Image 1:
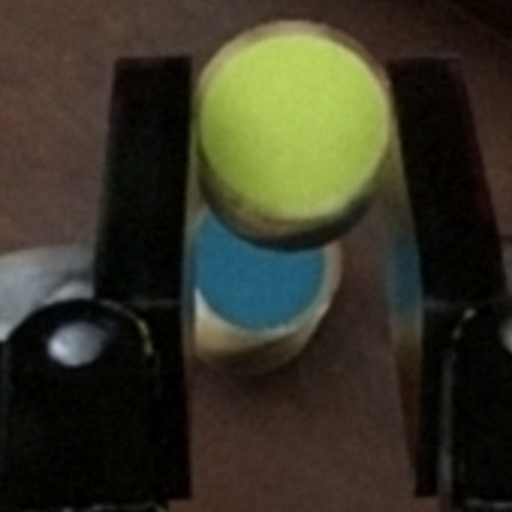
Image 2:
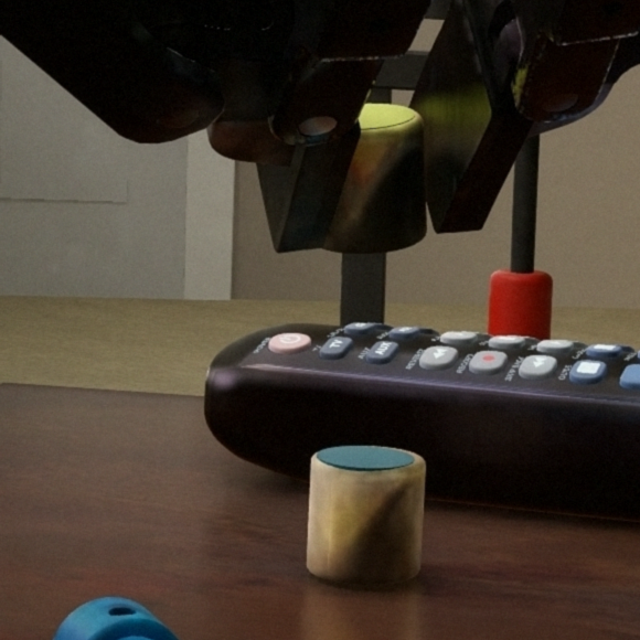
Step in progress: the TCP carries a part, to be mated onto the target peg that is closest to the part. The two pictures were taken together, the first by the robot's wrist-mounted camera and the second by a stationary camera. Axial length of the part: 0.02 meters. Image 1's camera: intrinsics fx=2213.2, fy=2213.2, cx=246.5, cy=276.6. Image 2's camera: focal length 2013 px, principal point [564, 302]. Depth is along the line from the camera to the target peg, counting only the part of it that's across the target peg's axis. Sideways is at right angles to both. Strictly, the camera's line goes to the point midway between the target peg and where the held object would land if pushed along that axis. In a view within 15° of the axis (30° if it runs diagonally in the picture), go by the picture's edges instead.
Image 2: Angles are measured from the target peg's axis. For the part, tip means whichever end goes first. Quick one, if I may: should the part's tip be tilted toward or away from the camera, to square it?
Toward
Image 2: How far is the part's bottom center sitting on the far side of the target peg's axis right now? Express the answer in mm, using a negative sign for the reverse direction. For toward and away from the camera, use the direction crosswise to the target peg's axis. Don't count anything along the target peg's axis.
-3
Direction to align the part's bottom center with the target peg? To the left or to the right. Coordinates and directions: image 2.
right
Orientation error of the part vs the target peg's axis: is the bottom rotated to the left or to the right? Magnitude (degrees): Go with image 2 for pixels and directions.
right, 5 deg
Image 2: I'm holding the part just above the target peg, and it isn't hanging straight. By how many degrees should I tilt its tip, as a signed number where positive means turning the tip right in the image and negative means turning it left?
-5°
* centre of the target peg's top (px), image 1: [264, 254]
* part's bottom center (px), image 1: [289, 161]
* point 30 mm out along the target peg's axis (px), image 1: [306, 159]
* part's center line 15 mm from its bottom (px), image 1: [292, 128]
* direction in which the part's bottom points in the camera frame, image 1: [0.00, 0.15, 0.99]
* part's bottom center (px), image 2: [367, 237]
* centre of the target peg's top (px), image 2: [368, 455]
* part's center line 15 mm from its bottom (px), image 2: [363, 143]
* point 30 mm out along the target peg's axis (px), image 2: [378, 267]
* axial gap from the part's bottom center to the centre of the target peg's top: 35 mm
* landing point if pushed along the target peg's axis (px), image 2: [356, 458]
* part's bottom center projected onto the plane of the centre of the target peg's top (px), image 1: [242, 271]
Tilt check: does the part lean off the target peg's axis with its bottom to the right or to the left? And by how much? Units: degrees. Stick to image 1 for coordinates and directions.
right, 3 deg
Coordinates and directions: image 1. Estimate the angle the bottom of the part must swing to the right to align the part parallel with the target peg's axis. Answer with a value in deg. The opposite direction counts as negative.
-3
